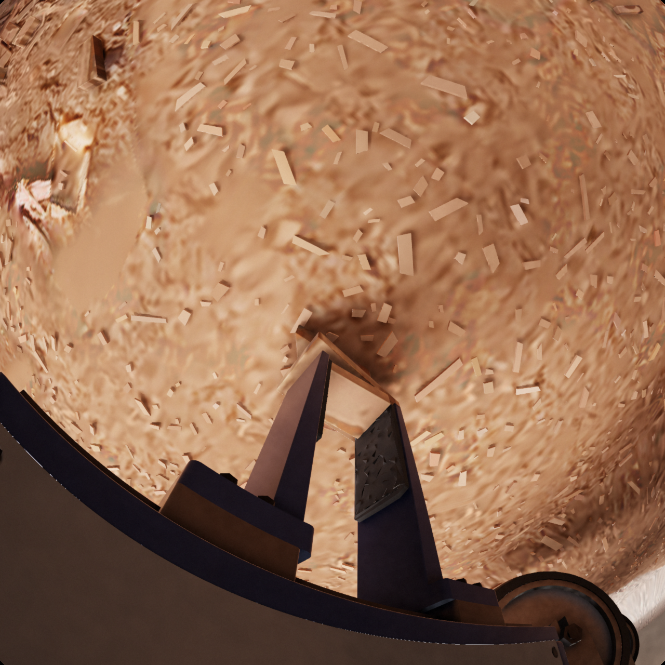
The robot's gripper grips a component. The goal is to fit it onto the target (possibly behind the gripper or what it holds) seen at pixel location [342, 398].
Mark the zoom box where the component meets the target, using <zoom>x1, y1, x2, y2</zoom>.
<zoom>250, 300, 510, 560</zoom>
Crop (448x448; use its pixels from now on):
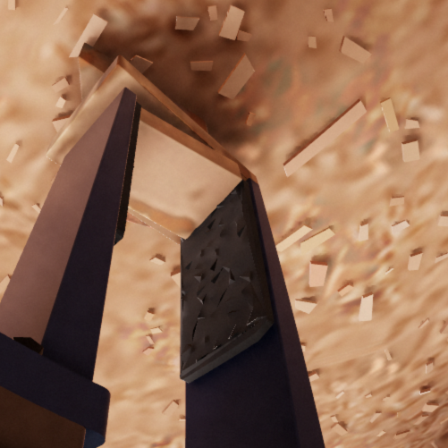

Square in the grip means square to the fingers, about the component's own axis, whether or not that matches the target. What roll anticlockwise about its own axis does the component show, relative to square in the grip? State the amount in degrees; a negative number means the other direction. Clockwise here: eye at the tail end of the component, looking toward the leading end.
4

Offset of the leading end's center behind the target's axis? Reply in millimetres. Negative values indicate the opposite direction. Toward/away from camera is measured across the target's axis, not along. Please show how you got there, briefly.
Leading end at [162, 165], target at [158, 169]
Gap along the axis ≈ 2.9 mm
Pushed straight on, it lands at [162, 160]
Its miss has a component of 8.4 px toward the viewer
Scale that way ≈ 3.2 px/mm
Offset = 8.4 / 3.2 = 2.6 mm
=> -2.6

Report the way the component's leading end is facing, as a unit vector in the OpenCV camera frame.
[0.01, -0.30, 0.95]

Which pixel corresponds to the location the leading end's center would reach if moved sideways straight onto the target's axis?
[158, 174]
